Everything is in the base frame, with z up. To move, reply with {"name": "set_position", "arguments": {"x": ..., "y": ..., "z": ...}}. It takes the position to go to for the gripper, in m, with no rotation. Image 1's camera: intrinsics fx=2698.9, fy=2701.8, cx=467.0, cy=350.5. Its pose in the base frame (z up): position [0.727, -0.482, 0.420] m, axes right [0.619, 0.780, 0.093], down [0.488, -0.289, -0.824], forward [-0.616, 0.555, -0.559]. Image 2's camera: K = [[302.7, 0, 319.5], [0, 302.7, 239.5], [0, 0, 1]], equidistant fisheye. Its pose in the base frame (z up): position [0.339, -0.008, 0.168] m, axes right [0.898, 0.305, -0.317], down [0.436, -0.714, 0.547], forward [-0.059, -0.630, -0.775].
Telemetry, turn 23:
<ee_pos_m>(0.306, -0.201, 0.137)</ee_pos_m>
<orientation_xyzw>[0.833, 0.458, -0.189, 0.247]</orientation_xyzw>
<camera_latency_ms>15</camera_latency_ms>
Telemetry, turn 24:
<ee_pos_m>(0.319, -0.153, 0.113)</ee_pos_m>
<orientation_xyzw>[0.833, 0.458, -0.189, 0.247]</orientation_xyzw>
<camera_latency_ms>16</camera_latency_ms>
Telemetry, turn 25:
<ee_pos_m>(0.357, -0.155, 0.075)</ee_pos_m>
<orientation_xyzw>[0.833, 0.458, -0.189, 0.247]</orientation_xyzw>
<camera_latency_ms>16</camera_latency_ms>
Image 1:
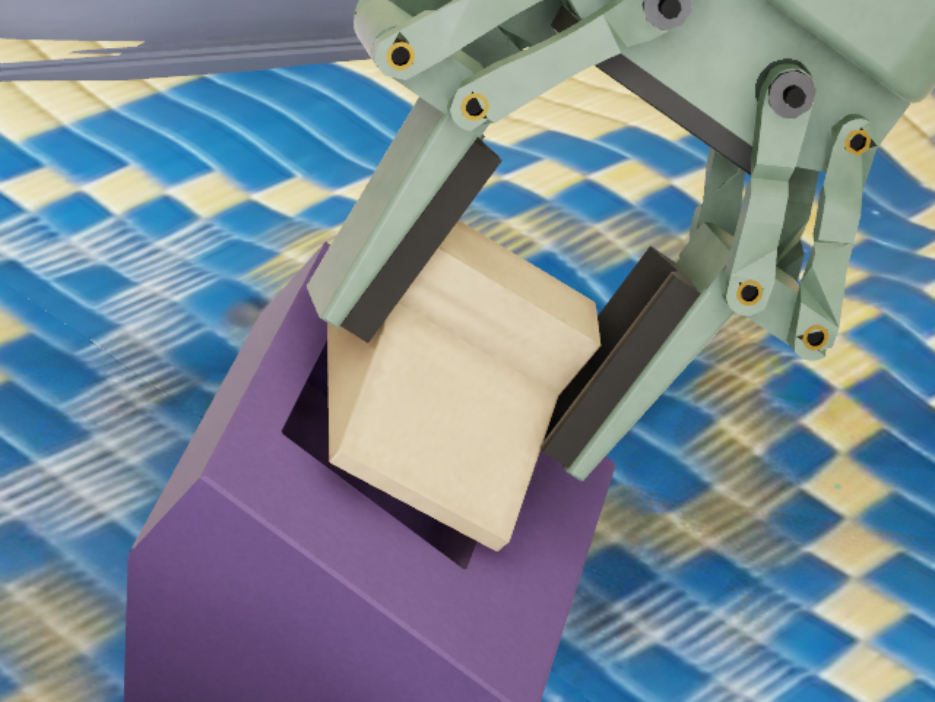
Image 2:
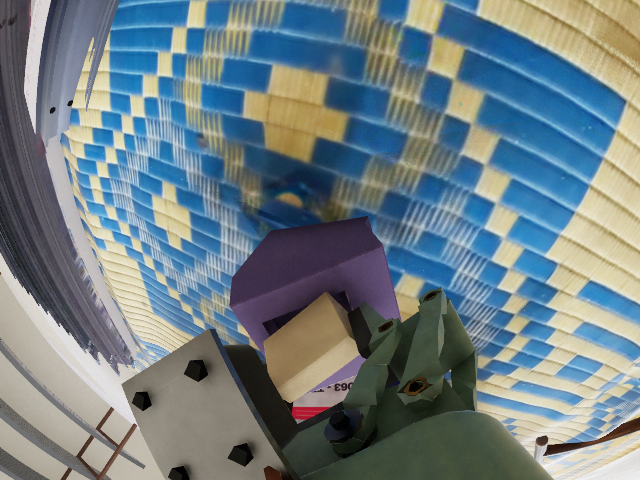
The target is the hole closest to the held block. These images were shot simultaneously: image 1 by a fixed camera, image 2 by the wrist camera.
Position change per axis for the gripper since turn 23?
(0.051, 0.046, -0.062)

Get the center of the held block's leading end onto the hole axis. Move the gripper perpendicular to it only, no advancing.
{"name": "set_position", "arguments": {"x": 0.357, "y": -0.155, "z": 0.075}}

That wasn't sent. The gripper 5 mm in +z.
{"name": "set_position", "arguments": {"x": 0.357, "y": -0.155, "z": 0.080}}
